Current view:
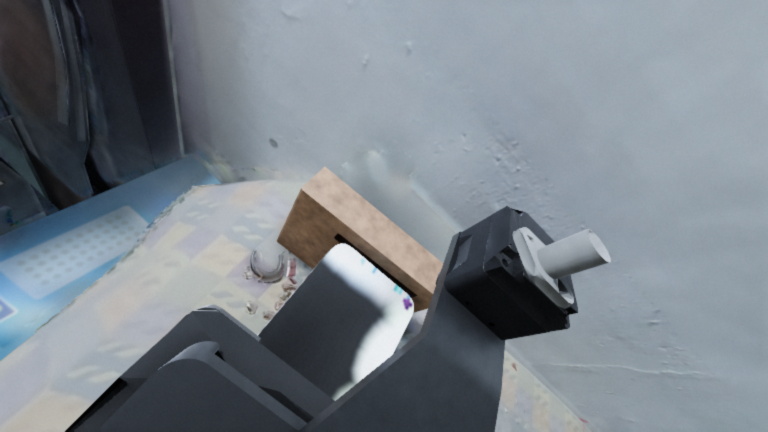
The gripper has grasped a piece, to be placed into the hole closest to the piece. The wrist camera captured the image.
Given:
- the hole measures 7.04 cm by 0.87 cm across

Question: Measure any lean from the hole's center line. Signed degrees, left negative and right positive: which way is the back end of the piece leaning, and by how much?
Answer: -4°

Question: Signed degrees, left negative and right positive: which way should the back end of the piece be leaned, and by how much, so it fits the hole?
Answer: +4°

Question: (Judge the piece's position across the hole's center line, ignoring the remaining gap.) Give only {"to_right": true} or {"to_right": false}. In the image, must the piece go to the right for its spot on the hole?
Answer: {"to_right": false}

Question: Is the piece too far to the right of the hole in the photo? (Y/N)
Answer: Y

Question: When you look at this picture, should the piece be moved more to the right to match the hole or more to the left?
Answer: left

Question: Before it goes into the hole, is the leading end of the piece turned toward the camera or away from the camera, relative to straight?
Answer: toward

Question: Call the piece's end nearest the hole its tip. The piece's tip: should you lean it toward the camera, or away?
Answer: away
